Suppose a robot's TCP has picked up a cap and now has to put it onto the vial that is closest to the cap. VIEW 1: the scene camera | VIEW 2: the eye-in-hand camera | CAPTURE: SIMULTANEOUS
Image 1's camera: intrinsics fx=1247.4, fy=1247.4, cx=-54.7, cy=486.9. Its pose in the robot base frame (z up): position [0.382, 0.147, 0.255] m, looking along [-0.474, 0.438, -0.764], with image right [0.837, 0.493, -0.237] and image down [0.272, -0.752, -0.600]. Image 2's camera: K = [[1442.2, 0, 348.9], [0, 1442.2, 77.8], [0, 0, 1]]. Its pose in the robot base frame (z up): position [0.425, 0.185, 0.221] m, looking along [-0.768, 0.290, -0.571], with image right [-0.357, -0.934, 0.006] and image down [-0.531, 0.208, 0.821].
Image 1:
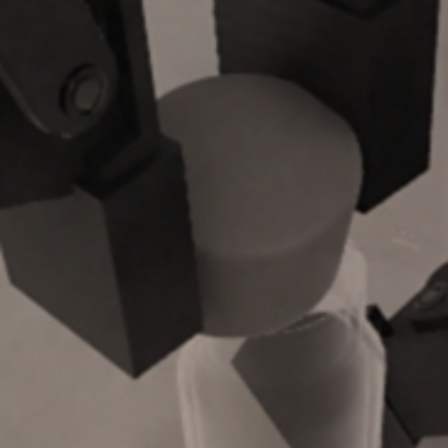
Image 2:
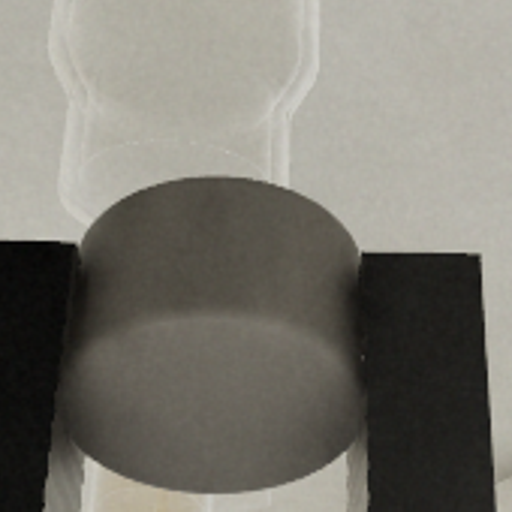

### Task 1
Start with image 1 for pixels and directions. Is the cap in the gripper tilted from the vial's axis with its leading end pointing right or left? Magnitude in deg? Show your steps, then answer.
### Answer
Leading end at (227, 250)
10 mm back along its center line: (238, 175)
If it were straight, that would be at (220, 163)
The difference has a component of 17.5 px right
At about 12.05 px/mm, that's 17.5 / 12.05 = 1.5 mm
Its back end leans asin(1.5 / 10) = 9° that way, so its leading end points left
Final answer: Left, 9 deg

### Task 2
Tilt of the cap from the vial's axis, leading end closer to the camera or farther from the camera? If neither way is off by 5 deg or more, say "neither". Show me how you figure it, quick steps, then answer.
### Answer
If it were straight, the cap would be seen about 48° from end-on
It's seen about 39° from end-on
Its back end leans 48 - 39 = 9° closer to the camera, so its leading end points farther from the camera
Final answer: Farther
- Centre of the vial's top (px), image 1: (274, 265)
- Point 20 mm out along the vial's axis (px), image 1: (266, 84)
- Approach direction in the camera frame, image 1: [0.24, 0.60, 0.76]
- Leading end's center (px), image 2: (219, 269)
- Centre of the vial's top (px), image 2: (173, 214)
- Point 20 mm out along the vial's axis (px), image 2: (153, 494)
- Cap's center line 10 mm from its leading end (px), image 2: (212, 387)
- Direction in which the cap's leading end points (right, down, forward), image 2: [-0.01, -0.68, 0.74]
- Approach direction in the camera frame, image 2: [-0.01, -0.82, 0.57]
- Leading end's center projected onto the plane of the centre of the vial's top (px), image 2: (221, 232)
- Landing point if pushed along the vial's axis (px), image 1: (229, 273)

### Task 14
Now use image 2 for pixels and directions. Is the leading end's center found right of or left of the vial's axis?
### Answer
Right
